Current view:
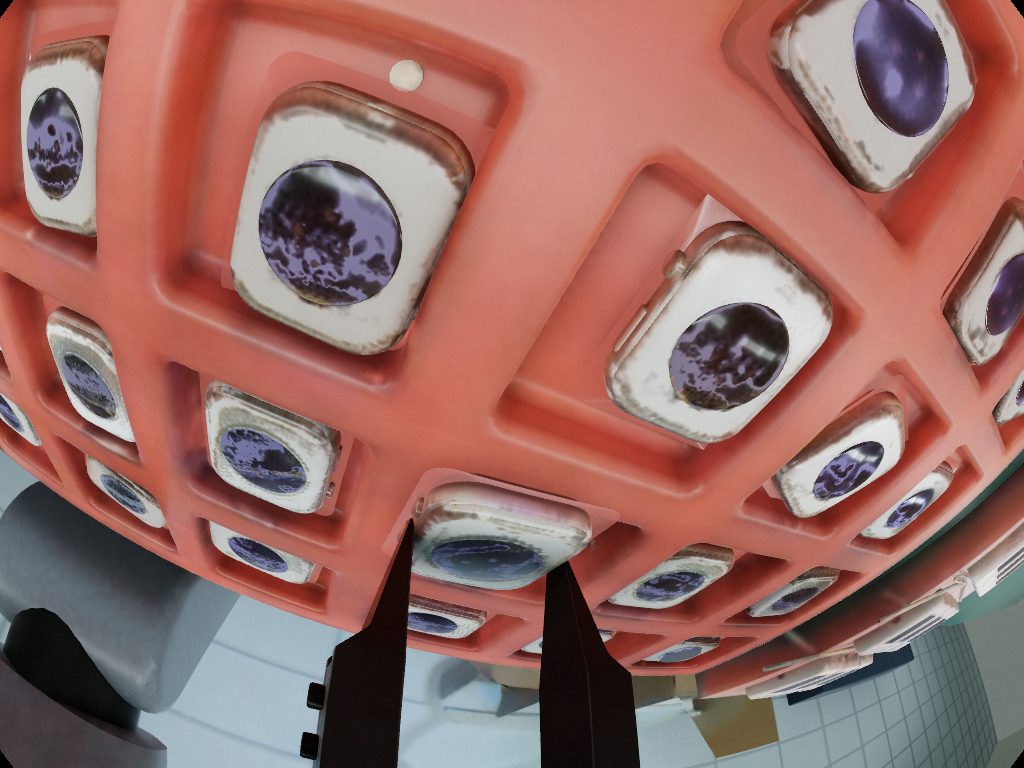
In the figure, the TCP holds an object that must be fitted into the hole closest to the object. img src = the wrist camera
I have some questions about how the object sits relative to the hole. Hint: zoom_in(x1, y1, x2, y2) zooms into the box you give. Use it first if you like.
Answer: zoom_in(170, 140, 760, 730)
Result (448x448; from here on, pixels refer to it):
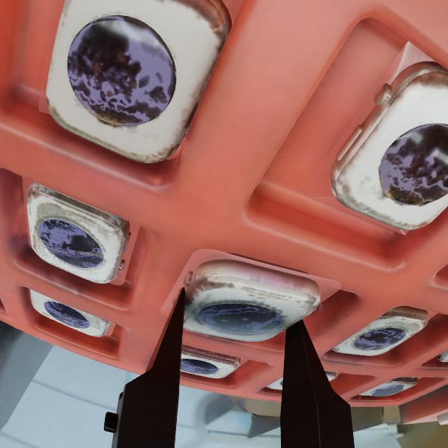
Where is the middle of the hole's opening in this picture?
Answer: [260, 316]
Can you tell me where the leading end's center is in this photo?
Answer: [242, 292]
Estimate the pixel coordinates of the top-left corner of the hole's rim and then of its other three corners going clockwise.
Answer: [212, 252], [369, 296], [290, 353], [169, 326]
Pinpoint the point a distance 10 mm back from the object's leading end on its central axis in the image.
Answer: [240, 320]
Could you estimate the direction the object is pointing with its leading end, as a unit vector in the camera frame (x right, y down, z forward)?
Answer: [0.02, -0.71, 0.71]
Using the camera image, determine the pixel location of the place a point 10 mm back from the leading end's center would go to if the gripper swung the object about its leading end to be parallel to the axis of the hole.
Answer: [240, 319]
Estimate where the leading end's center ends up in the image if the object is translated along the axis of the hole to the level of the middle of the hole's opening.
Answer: [242, 286]
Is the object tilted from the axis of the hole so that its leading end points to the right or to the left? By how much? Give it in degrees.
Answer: left, 1°
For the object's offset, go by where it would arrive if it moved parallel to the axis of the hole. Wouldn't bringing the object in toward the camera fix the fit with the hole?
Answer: No
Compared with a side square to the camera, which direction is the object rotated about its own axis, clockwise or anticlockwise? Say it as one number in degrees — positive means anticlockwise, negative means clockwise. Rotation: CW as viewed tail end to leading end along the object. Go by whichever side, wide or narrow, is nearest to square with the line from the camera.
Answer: -21
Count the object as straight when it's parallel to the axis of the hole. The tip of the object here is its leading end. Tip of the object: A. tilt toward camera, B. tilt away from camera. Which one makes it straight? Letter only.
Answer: B
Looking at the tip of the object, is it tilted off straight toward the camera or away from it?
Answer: Toward
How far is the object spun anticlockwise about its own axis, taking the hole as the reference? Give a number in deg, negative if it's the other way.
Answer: 0
